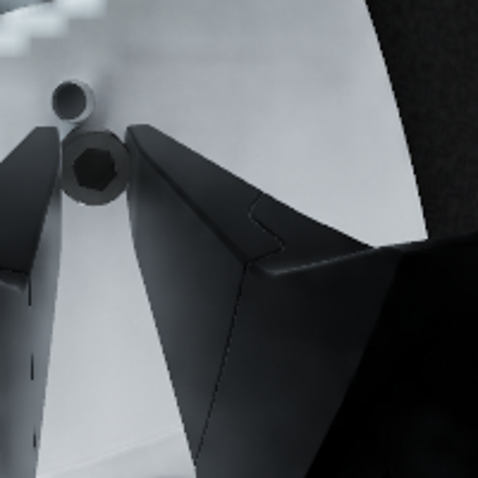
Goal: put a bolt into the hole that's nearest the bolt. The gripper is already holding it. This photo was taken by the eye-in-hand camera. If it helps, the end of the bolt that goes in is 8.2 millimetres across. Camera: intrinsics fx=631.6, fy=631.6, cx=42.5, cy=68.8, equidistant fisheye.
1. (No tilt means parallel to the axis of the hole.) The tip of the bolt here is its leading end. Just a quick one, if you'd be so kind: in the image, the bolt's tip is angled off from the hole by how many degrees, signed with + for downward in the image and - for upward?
-4.7°
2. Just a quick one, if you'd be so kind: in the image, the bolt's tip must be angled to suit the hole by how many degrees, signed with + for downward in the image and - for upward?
+4.7°
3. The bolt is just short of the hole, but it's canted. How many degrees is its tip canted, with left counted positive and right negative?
-2.5°
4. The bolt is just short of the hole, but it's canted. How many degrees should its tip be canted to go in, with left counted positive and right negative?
+2.5°
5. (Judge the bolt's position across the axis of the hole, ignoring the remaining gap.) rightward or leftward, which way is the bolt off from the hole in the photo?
rightward
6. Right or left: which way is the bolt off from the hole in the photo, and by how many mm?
Right, 2 mm
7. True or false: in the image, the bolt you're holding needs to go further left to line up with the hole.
True
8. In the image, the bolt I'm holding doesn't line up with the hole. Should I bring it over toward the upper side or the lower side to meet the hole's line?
upper
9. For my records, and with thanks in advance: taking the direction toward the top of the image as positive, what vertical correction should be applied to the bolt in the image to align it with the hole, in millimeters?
+9 mm
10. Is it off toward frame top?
No
